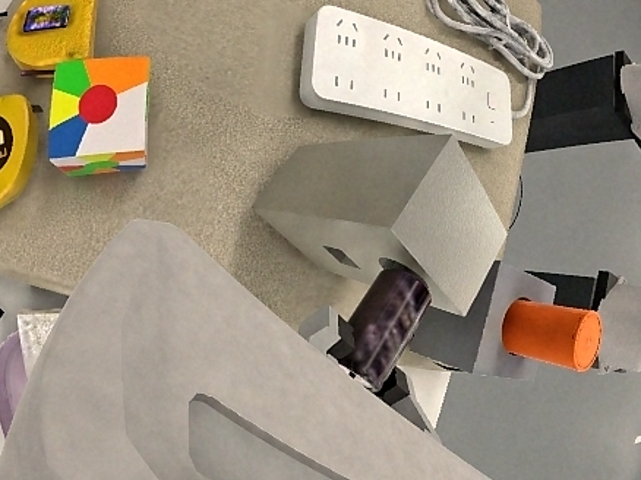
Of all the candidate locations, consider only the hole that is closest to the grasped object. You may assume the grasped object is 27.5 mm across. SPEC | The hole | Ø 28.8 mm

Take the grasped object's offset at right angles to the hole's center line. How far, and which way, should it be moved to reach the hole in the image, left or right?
4.3 mm left

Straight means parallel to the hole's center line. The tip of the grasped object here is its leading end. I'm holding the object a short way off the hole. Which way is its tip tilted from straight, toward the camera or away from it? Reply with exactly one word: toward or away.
away

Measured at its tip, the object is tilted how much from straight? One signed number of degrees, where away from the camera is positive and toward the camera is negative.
+11°

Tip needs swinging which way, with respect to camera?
Toward the camera.

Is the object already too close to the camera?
Yes
